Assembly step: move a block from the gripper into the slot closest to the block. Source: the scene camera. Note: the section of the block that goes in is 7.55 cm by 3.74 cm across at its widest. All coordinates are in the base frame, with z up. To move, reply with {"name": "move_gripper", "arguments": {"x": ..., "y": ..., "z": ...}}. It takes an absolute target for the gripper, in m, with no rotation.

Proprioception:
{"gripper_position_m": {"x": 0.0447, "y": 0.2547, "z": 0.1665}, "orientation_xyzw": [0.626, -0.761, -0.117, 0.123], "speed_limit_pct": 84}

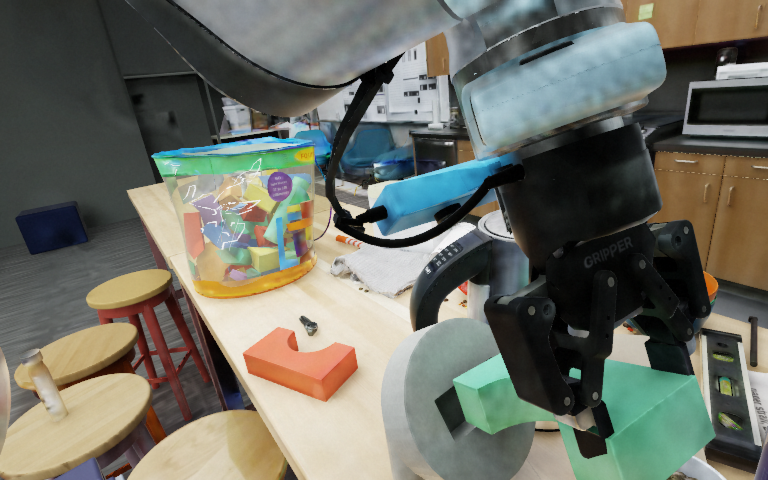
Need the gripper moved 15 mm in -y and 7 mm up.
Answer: {"name": "move_gripper", "arguments": {"x": 0.0447, "y": 0.2397, "z": 0.1735}}
